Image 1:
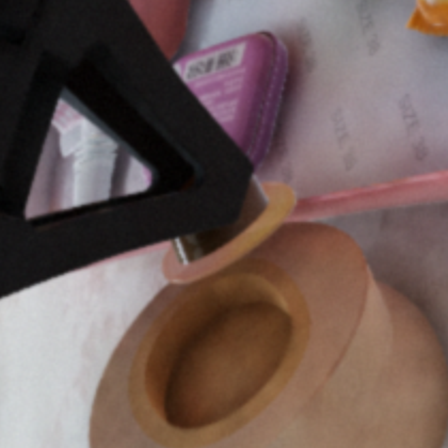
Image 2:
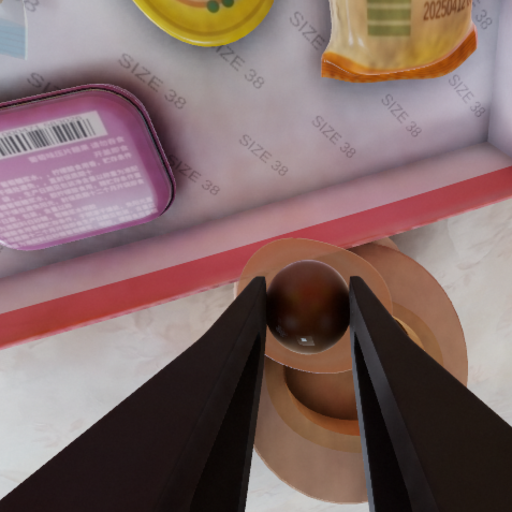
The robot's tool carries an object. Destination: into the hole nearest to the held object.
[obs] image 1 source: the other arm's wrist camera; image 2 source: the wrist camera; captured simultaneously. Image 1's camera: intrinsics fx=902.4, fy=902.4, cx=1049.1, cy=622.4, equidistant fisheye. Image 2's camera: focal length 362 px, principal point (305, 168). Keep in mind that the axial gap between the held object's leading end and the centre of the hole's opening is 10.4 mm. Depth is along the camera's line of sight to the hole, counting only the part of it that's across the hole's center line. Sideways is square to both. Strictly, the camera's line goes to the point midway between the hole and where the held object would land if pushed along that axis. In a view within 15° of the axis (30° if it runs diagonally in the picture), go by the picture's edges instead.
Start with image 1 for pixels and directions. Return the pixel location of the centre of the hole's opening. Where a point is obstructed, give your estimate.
(217, 344)
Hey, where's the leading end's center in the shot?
(230, 229)
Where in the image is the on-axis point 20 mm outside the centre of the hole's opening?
(181, 286)
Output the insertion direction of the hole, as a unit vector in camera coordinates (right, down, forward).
[-0.23, 0.41, 0.88]
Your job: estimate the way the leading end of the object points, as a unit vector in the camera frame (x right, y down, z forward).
[-0.08, 0.57, 0.82]
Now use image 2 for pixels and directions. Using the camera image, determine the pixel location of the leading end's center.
(313, 300)
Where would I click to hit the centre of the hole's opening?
(358, 365)
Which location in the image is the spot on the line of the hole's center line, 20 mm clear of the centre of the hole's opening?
(379, 389)
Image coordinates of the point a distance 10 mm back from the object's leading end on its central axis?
(313, 301)
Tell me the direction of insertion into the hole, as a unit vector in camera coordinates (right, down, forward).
[-0.17, 0.18, 0.97]
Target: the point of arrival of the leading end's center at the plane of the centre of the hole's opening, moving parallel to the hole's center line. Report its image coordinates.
(308, 294)
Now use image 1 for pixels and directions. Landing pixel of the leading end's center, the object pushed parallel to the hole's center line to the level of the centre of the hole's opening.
(245, 259)
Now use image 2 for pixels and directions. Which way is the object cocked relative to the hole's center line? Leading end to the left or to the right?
right
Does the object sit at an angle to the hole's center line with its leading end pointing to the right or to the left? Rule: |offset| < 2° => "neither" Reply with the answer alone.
right
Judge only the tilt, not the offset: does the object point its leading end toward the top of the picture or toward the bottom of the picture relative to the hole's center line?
down
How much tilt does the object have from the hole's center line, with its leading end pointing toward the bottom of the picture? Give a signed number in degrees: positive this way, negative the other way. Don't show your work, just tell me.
+6
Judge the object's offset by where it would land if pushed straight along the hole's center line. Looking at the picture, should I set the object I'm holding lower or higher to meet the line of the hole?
lower
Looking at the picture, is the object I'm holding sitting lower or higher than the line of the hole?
higher
